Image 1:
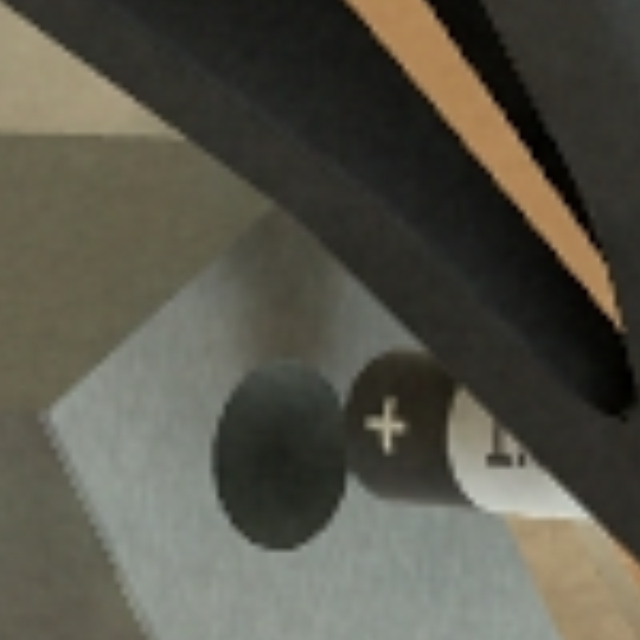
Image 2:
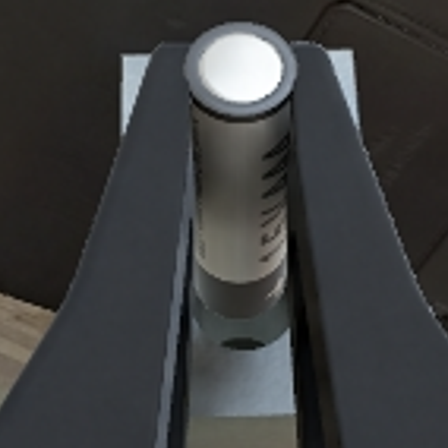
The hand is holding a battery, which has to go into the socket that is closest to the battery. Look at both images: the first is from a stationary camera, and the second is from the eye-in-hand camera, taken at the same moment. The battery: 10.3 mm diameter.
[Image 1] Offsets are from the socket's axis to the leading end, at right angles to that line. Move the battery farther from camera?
Yes

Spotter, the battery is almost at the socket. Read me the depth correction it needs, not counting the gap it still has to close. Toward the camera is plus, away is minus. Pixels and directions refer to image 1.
-1 mm

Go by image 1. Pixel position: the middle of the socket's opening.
(282, 455)

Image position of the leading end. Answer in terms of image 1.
(381, 424)

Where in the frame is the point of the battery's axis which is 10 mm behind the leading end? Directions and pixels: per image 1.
(491, 432)

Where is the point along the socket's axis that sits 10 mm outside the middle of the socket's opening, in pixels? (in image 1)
(388, 462)

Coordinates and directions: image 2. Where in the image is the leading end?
(239, 285)

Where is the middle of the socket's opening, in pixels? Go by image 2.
(244, 301)

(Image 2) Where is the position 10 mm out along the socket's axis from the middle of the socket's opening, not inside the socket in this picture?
(245, 264)

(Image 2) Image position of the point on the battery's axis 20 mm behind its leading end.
(239, 199)

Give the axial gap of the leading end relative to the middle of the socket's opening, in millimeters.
10

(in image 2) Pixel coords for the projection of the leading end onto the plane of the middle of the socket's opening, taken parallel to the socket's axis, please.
(238, 320)

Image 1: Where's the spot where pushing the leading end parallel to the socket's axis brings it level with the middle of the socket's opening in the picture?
(275, 417)
